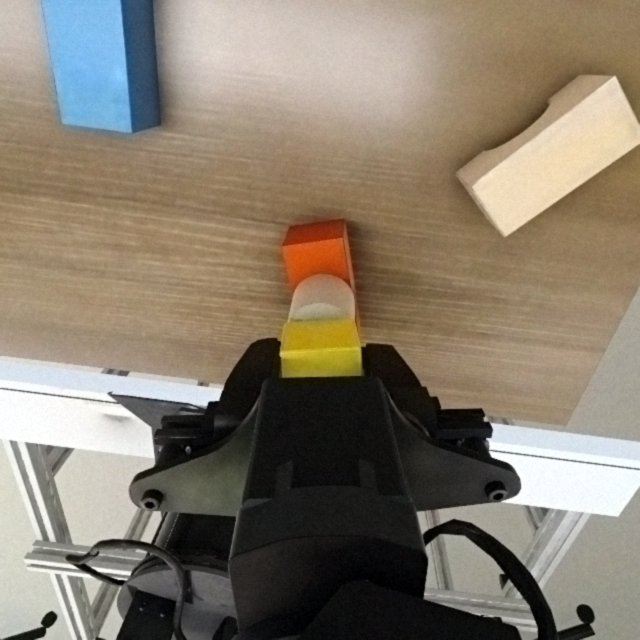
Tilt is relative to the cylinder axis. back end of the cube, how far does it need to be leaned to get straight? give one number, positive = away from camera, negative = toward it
+10°

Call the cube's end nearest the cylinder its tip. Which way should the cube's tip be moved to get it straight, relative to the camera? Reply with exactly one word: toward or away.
toward

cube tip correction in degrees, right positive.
3

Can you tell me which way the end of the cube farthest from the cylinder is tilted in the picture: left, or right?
Right

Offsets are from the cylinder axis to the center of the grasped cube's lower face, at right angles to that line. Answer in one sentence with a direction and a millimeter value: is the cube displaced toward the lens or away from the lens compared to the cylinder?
It is displaced 6.2 mm away from the lens.

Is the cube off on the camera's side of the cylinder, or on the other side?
the other side

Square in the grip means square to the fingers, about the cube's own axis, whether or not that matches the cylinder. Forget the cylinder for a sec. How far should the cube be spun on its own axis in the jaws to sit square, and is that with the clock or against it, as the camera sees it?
2 degrees with the clock

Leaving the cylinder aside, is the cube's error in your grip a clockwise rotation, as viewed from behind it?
No

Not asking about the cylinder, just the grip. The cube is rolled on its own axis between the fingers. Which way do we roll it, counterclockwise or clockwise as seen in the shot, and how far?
Clockwise, 2°

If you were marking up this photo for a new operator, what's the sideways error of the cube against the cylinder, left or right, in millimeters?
Right, 1.2 mm
